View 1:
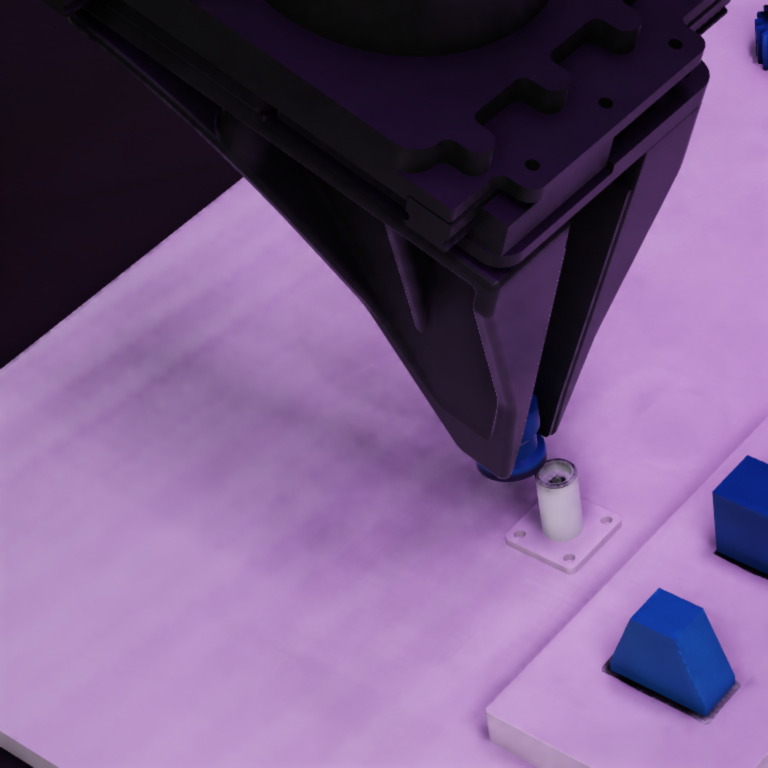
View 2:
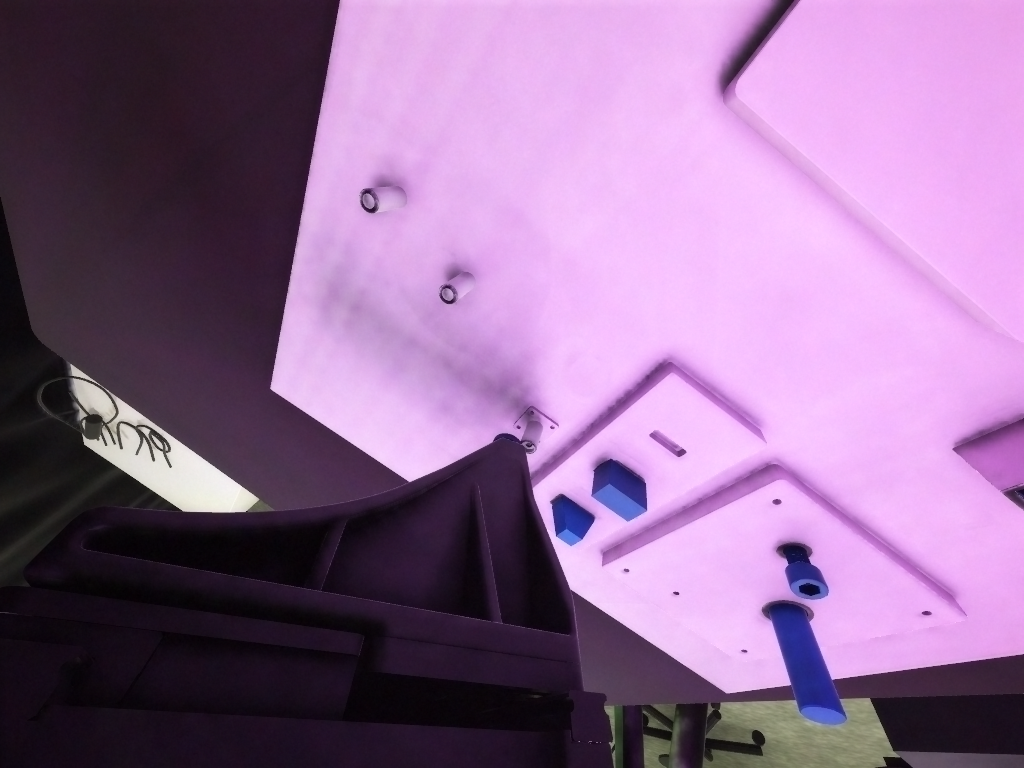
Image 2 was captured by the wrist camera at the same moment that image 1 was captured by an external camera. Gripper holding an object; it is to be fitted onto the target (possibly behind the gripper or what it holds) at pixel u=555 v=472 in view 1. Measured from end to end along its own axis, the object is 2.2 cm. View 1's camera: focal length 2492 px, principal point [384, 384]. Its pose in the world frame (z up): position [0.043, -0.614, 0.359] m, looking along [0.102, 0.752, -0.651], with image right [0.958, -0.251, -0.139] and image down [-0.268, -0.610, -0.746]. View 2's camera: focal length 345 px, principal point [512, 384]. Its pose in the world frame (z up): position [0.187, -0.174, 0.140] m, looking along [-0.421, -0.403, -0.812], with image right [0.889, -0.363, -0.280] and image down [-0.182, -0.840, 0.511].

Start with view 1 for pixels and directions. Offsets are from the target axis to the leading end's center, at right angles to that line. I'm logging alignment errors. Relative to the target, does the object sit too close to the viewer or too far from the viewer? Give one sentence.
It sits too far from the viewer.
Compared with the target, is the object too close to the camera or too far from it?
Too far
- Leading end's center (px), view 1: [511, 459]
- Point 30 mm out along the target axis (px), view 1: [540, 356]
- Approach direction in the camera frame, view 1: [0.14, 0.75, 0.65]
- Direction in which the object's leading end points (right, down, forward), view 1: [0.14, 0.76, 0.63]
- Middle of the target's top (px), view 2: [527, 447]
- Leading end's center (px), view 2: [508, 444]
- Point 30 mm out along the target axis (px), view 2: [509, 498]
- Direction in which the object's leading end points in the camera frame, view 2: [0.28, -0.49, 0.82]
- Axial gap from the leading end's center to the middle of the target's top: 2.2 mm
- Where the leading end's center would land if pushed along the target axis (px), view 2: [509, 441]
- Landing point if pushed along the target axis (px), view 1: [512, 467]
